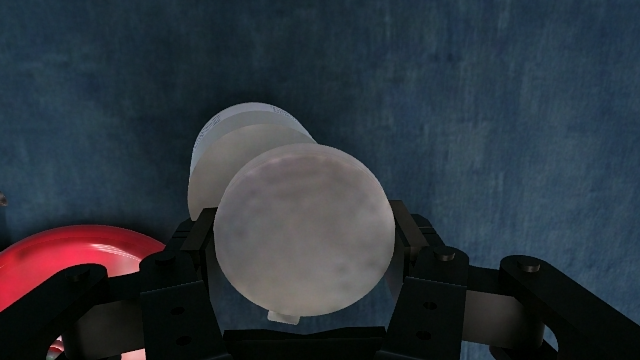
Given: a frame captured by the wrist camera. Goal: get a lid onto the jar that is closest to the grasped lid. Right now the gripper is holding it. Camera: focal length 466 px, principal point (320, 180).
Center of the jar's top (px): (265, 197)
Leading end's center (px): (304, 225)
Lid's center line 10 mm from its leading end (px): (305, 240)
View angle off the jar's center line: 21.4°
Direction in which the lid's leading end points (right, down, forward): [-0.03, -0.35, 0.94]
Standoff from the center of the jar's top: 13.1 mm
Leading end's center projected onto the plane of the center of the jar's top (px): (297, 209)
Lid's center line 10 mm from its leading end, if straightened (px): (311, 239)
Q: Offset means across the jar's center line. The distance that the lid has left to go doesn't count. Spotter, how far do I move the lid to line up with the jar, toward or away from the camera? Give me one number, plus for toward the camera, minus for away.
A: +8.0 mm
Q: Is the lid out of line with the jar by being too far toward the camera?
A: No
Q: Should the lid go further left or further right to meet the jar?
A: left
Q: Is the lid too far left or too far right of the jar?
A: right
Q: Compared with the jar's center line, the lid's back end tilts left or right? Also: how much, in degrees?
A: Left, 10.7°
